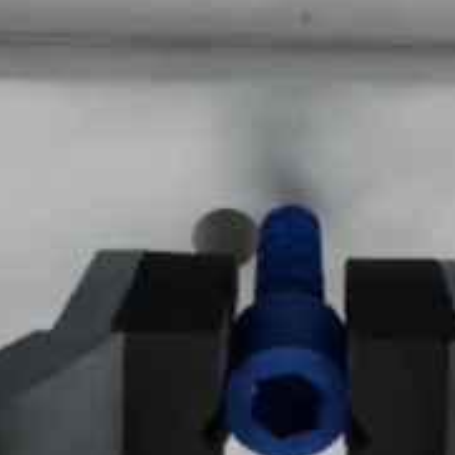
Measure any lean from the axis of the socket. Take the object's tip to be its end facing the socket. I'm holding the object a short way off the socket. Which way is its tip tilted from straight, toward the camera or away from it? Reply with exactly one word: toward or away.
away
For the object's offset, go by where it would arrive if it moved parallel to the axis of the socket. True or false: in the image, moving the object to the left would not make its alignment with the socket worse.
True
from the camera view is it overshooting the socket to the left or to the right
to the right
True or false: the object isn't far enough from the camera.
True
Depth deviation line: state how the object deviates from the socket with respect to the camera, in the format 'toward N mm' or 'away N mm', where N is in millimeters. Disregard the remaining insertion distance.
toward 3.4 mm
